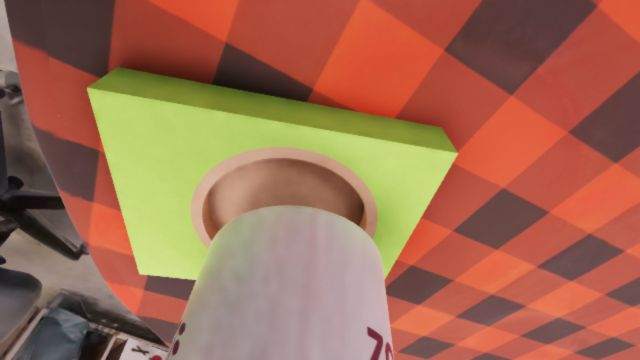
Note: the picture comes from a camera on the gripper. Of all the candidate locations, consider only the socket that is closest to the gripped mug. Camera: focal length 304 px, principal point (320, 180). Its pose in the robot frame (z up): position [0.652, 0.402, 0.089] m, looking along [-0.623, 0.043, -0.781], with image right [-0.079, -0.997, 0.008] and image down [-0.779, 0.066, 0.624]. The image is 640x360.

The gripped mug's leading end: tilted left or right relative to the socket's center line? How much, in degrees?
right, 2 degrees
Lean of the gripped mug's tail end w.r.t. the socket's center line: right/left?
left
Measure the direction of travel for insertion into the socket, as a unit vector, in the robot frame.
[0.00, 0.00, -1.00]
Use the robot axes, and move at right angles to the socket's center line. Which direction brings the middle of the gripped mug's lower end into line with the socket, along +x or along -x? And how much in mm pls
+x, 7.4 mm
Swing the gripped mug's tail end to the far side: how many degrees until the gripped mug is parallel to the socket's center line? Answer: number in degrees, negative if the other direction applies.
-1
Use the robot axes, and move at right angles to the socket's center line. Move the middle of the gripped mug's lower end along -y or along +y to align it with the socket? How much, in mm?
+y, 5.6 mm
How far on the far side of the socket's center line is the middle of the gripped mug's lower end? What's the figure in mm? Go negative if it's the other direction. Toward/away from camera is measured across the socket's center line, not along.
6.2
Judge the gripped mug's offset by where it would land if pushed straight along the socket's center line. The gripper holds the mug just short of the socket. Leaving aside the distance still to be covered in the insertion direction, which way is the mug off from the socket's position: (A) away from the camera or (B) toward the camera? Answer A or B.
A
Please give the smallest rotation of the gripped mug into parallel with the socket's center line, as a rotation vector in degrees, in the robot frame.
[3, 1, 0]
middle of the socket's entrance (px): (285, 226)
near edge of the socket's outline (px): (289, 158)
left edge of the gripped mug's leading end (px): (211, 255)
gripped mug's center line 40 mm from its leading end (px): (286, 351)
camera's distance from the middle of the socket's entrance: 16.0 cm
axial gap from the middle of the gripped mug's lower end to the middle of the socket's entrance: 18.0 mm
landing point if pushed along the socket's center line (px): (298, 235)
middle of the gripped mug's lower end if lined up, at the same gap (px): (282, 254)
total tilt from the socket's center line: 3 degrees
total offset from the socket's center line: 9.3 mm
